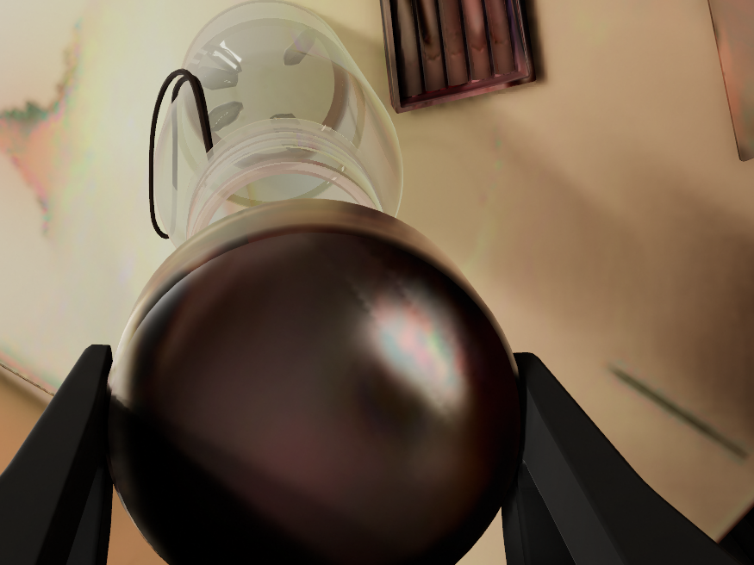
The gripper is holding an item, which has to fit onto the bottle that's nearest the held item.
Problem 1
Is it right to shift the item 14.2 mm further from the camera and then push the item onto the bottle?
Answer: Not yet. Swing the item's rear end 4° further from the camera, pivoting on its leading end. Then make that move, and slide it straight on.
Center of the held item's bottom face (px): (305, 384)
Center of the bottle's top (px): (289, 262)
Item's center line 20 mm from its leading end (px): (313, 434)
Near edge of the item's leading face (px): (280, 198)
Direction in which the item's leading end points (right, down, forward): [0.02, -0.28, 0.96]
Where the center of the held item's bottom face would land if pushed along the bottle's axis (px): (281, 202)
